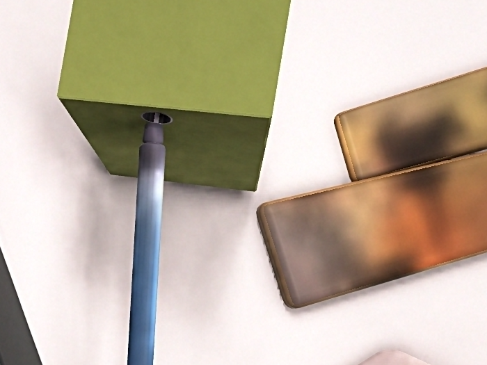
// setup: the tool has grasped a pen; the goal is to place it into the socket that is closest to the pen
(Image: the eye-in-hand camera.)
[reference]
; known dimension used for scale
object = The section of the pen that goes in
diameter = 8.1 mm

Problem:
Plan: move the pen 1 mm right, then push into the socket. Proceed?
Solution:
Not yet. Tilt the pen's back end 6° left and 3° closer to the camera, pivoting on its leading end. Then make that move, and guide it straight in.
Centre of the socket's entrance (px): [156, 118]
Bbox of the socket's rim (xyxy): [142, 112, 170, 123]
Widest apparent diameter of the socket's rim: 28 px
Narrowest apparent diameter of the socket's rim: 10 px
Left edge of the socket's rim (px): [142, 115]
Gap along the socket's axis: 2 mm
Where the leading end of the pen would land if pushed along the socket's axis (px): [155, 118]
